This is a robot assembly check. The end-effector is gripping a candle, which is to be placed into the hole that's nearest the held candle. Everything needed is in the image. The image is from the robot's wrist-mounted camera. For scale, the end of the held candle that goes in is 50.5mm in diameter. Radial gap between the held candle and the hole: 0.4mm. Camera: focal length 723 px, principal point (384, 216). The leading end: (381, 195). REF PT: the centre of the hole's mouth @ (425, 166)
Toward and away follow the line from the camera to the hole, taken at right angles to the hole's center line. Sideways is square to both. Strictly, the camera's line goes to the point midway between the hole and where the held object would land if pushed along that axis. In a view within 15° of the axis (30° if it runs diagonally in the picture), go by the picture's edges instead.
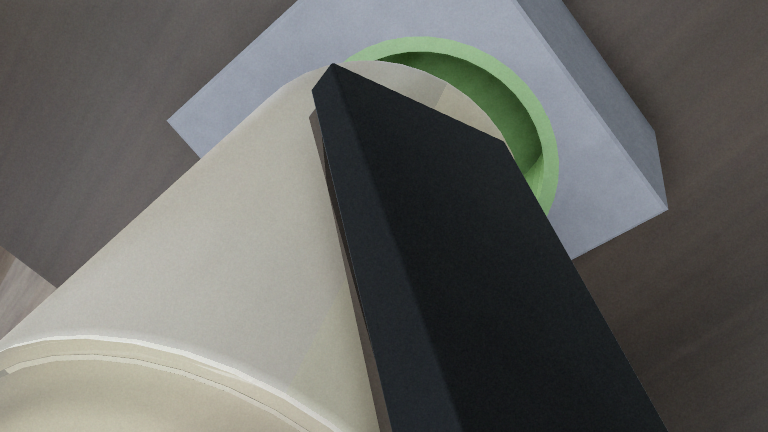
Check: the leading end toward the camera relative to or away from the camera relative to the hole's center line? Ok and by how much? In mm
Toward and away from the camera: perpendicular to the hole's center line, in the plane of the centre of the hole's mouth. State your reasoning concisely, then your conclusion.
Leading end at (381, 195), hole at (425, 166)
Gap along the axis ≈ 34.3 mm
Pushed straight in, it lands at (421, 124)
Its miss has a component of 34.9 px toward the camera
Scale that way ≈ 4.14 px/mm
Offset = 34.9 / 4.14 = 8.4 mm
Final answer: toward, 8.4 mm
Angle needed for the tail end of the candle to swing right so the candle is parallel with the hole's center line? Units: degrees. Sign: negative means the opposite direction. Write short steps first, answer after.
Leading end at (381, 195)
50 mm back along its center line: (275, 390)
If it were straight, that would be at (271, 385)
The difference has a component of 5.7 px right
At about 8.55 px/mm, that's 5.7 / 8.55 = 0.7 mm
Its tail end leans asin(0.7 / 50) = 1° that way, so its leading end points left
Final answer: -1
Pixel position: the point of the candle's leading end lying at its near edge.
(443, 75)
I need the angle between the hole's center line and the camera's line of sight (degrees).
27°
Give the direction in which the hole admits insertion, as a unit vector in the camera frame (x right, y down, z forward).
[0.25, -0.47, 0.85]
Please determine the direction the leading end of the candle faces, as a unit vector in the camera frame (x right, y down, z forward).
[0.24, -0.48, 0.84]
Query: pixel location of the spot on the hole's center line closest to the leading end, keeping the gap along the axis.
(386, 243)
